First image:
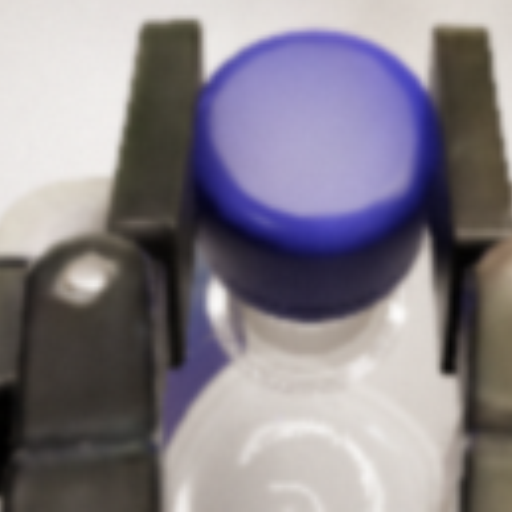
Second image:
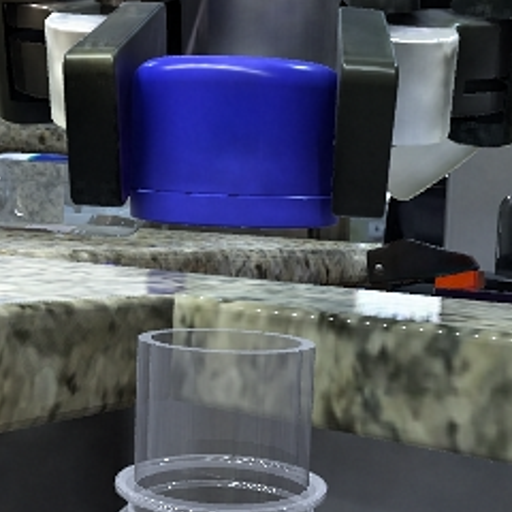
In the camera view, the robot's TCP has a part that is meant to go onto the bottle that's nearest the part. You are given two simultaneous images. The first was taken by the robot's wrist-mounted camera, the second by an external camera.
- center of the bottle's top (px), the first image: [310, 239]
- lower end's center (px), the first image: [311, 211]
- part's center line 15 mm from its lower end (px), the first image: [313, 154]
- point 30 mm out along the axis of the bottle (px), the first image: [312, 145]
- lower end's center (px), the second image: [234, 220]
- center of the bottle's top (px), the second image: [227, 339]
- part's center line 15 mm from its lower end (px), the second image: [237, 115]
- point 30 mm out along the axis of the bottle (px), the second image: [237, 128]
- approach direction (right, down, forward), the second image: [-0.05, 1.00, 0.07]
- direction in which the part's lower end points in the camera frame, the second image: [-0.04, 0.99, 0.13]
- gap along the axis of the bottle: 17.0 mm
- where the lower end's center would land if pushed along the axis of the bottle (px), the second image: [228, 337]
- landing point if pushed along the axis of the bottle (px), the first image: [310, 260]

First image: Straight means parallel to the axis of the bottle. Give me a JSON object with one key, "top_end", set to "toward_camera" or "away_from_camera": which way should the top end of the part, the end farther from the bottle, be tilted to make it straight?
{"top_end": "toward_camera"}

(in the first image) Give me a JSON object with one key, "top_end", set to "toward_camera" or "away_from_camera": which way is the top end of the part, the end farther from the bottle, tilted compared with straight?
{"top_end": "away_from_camera"}

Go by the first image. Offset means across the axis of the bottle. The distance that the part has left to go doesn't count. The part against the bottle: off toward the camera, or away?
toward the camera

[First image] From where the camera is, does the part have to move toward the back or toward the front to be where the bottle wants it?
back

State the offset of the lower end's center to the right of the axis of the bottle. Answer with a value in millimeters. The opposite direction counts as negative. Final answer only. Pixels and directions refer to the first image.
0.1

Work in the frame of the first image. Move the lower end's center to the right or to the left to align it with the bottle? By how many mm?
0.1 mm left
